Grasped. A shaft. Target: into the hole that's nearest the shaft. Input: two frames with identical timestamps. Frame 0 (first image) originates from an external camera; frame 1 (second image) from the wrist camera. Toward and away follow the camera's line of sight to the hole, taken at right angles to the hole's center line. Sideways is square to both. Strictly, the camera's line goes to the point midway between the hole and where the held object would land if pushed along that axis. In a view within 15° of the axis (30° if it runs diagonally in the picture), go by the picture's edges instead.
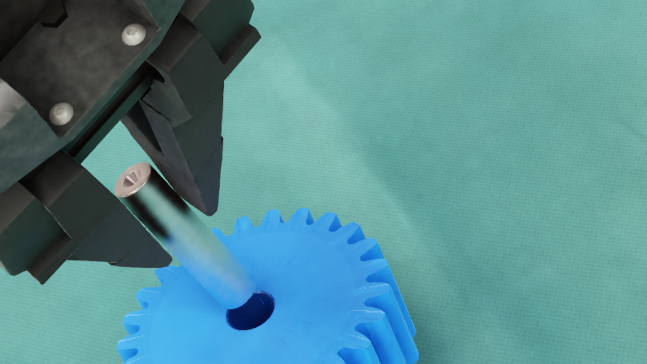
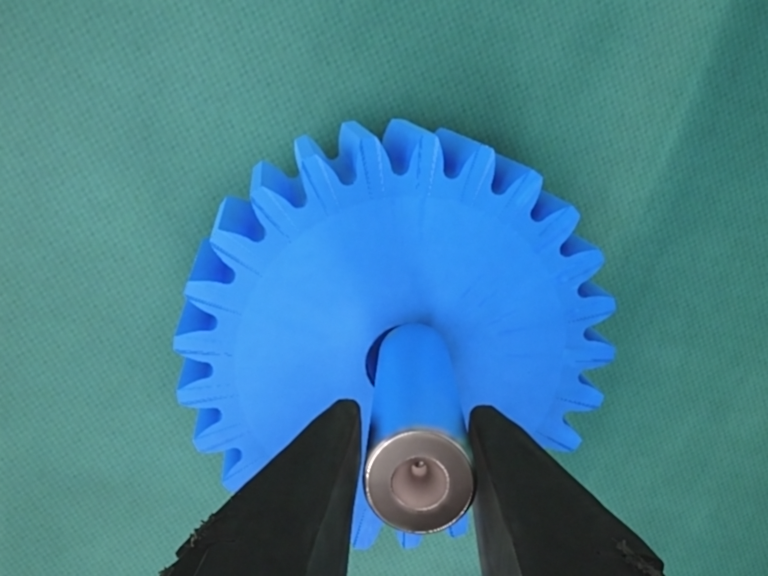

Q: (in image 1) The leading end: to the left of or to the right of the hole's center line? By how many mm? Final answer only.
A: Left, 0.6 mm
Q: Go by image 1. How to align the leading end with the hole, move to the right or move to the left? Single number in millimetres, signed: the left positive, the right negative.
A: -0.6
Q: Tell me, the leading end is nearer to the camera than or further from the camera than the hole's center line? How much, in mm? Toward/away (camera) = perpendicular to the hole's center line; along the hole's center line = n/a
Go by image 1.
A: Further, 3.2 mm
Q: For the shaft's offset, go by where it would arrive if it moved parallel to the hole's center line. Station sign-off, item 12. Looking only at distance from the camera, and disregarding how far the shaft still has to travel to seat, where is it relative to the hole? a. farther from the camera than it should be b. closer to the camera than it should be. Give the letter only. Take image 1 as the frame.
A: a
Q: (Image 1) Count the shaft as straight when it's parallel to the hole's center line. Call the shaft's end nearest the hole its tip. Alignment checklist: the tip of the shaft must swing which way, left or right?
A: left
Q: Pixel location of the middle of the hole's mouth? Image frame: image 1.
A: [250, 310]
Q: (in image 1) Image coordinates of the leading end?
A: [239, 292]
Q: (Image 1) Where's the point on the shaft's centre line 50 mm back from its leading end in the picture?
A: [131, 178]
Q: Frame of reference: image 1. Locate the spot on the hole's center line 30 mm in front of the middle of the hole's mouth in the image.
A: [212, 236]
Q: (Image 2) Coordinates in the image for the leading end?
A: [413, 356]
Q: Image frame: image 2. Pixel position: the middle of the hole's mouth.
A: [405, 362]
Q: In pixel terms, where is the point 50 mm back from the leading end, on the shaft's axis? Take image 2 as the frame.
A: [419, 483]
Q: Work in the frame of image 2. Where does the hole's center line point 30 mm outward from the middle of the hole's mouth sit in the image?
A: [444, 448]
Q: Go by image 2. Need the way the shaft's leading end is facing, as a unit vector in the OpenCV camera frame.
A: [0.03, -0.17, 0.99]
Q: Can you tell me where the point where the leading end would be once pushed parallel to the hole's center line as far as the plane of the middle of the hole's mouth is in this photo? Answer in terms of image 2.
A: [408, 345]
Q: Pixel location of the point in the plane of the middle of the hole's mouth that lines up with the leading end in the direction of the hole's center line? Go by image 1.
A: [245, 304]
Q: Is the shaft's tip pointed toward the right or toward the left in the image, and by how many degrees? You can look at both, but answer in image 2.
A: Toward the right, 6°
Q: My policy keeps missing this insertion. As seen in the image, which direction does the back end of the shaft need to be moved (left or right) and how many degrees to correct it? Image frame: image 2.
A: Right, 6 degrees
